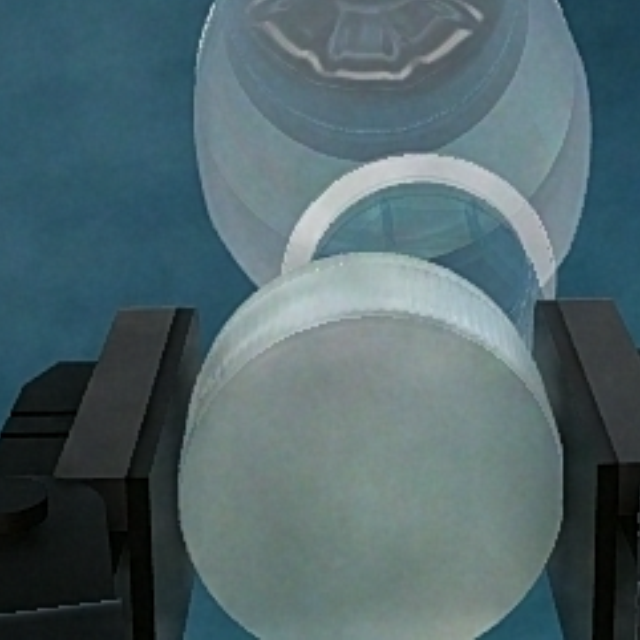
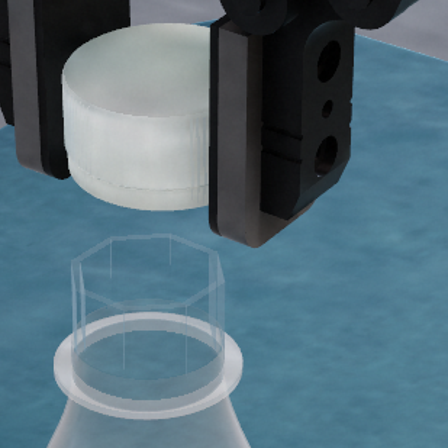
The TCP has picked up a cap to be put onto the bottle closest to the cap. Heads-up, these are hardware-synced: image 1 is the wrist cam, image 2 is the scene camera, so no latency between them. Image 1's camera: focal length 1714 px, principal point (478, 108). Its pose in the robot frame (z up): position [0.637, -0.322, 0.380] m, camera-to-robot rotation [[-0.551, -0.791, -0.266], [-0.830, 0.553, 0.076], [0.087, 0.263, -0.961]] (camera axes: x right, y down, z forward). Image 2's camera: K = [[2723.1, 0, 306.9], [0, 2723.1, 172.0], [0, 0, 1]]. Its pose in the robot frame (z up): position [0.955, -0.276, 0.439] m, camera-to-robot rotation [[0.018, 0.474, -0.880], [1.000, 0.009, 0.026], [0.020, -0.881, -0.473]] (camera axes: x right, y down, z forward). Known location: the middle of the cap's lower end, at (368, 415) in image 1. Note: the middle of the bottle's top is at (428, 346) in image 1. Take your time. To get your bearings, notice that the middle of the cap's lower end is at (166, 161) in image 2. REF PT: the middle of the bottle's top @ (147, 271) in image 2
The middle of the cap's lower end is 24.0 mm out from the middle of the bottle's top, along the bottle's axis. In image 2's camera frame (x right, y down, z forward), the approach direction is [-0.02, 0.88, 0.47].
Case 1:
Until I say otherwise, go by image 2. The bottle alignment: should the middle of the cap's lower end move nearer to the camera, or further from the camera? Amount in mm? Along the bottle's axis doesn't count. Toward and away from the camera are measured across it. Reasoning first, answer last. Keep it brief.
Image 2: leading end at (166, 161), bottle at (147, 271)
Image 1: leading end at (368, 415), bottle at (428, 346)
Let g be the gap along the axis, d the offset away from image 2's camera, and s the offset to the right in image 2
s ≈ 3.2 mm
In image 2 it looks 17.1 mm out along the axis: 0.86 g + 0.51 d = 17.1
In image 1 it looks 5.1 mm out along the axis: 0.4 g + 0.81 d + 0.43 s = 5.1
Solving: g = 24.3 mm, d = -7.4 mm
Answer: Further, 7.4 mm
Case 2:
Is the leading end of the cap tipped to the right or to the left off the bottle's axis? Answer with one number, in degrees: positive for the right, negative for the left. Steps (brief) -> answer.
Leading end at (166, 161)
10 mm back along its center line: (165, 105)
If it were straight, that would be at (166, 104)
The difference has a component of 1.4 px to the left
At about 6.5 px/mm, that's 1.4 / 6.5 = 0.2 mm
Its tail end leans asin(0.2 / 10) = 1° that way, so its leading end points to the right
Answer: 1
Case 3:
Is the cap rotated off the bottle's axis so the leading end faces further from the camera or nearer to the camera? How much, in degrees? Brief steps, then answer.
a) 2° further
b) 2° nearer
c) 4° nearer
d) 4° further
Leading end at (166, 161)
10 mm back along its center line: (165, 105)
If it were straight, that would be at (166, 104)
The difference has a component of 0.9 px nearer to the camera
At about 2.93 px/mm, that's 0.9 / 2.93 = 0.3 mm
Its tail end leans asin(0.3 / 10) = 2° that way, so its leading end points further from the camera
Answer: a
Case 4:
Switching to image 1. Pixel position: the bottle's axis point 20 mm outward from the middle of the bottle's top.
(441, 433)
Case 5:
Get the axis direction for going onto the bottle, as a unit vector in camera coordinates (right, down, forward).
[-0.09, -0.26, 0.96]
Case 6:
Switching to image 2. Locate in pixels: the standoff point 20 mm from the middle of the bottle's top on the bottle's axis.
(146, 162)
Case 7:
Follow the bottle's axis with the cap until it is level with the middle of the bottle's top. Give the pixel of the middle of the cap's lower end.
(167, 293)
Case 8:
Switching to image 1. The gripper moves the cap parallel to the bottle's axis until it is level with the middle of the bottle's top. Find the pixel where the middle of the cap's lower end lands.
(362, 313)
